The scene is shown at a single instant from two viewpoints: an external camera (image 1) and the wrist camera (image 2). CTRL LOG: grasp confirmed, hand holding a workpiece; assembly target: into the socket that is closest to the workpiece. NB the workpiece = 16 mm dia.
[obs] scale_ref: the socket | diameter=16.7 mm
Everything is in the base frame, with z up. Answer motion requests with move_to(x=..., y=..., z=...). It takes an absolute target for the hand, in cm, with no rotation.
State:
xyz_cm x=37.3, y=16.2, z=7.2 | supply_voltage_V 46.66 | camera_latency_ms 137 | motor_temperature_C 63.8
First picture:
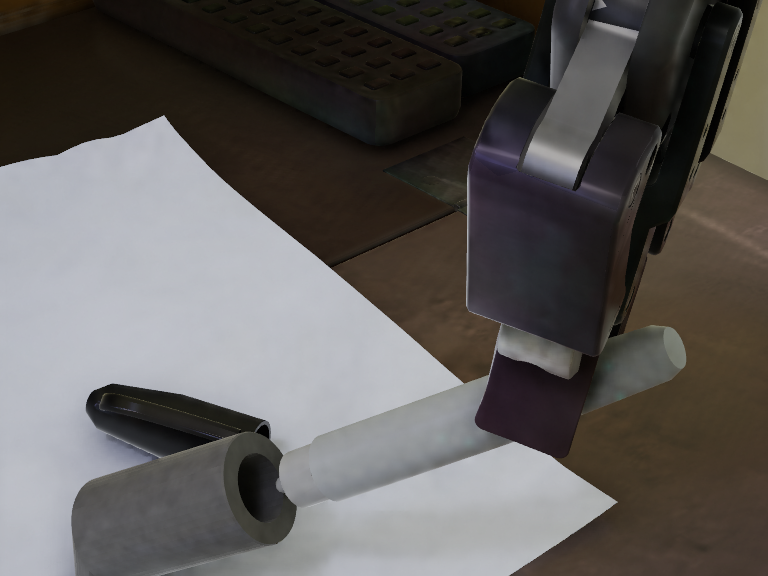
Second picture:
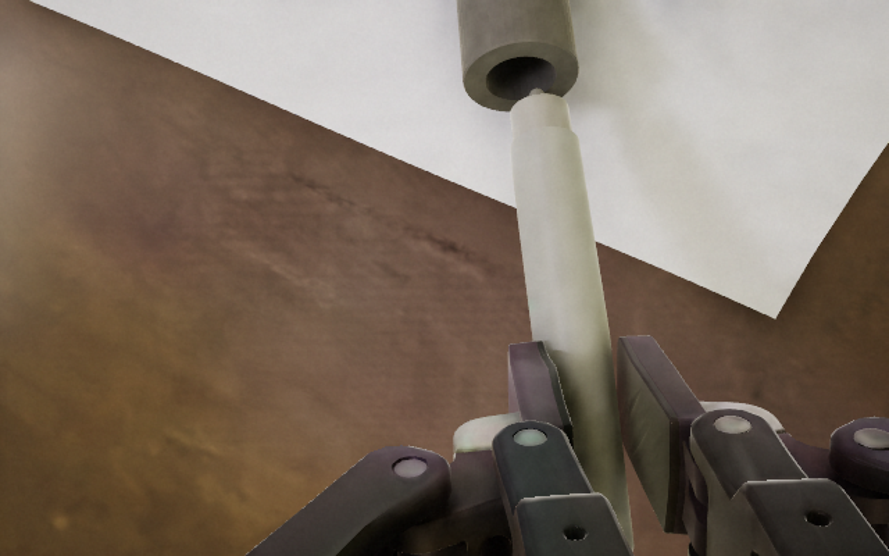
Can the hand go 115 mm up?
move_to(x=37.3, y=16.2, z=18.7)
